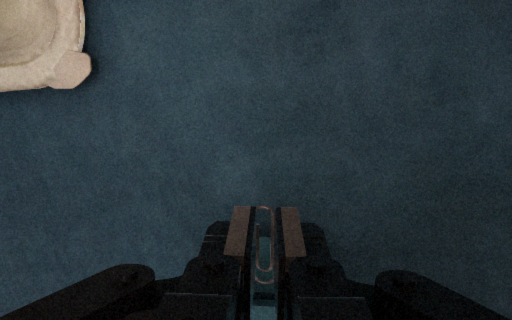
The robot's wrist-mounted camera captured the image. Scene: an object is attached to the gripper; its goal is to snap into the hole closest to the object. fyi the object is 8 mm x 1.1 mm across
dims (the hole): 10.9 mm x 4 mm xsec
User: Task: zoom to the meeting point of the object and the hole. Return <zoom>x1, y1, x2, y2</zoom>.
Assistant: <zoom>180, 170, 330, 320</zoom>
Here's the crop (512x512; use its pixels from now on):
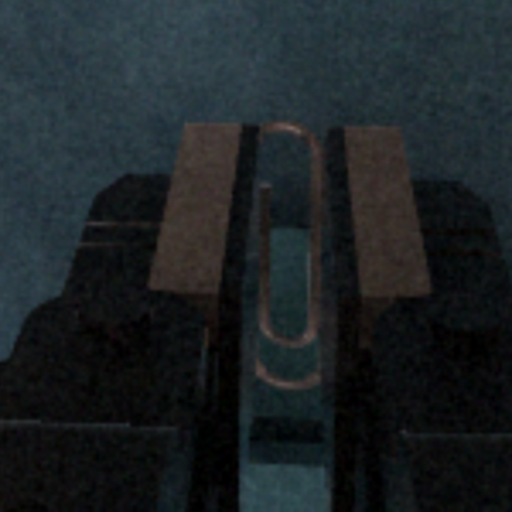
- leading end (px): [287, 389]
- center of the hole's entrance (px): [289, 430]
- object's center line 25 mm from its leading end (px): [290, 153]
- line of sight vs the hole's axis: 56°
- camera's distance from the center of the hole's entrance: 17.4 cm
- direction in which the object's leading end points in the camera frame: [0.00, 0.93, 0.36]
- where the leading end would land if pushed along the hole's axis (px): [291, 430]

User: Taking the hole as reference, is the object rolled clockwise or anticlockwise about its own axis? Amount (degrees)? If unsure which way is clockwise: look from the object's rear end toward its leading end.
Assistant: clockwise, 2°
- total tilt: 5°
